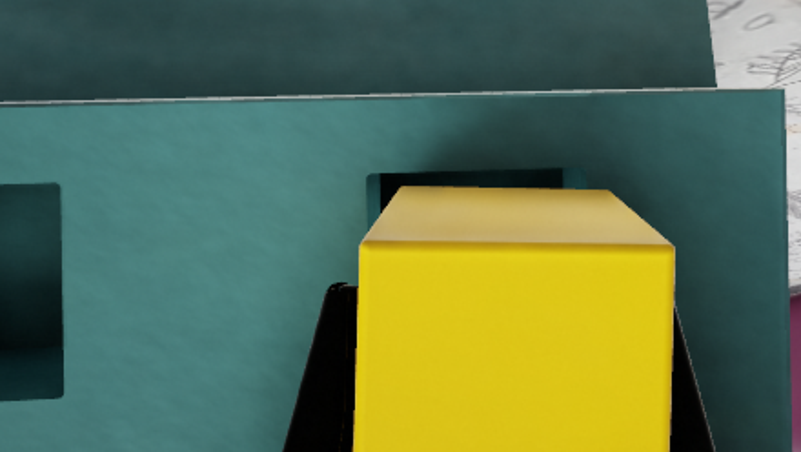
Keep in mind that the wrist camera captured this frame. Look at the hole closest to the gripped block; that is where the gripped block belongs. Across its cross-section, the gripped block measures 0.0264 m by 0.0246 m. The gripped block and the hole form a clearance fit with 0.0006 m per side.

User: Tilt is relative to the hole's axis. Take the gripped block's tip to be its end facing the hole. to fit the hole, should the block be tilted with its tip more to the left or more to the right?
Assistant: left
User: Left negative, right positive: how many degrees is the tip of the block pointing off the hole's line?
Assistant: 1.6°
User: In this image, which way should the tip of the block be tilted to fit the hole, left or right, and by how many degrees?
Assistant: Left, 1.6 degrees
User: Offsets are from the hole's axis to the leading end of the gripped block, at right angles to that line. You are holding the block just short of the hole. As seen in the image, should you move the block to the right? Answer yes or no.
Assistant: No
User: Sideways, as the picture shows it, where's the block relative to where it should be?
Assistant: Too far right
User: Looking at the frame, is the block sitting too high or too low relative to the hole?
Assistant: Too low
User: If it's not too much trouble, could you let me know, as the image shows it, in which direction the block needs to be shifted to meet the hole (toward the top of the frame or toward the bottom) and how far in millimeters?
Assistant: Toward the top of the frame, 1 mm
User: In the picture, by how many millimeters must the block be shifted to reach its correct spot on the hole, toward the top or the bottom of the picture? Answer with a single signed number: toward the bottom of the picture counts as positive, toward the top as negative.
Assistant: -1 mm
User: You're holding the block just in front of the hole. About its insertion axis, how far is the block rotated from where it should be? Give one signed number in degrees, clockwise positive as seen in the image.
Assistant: +2.7°
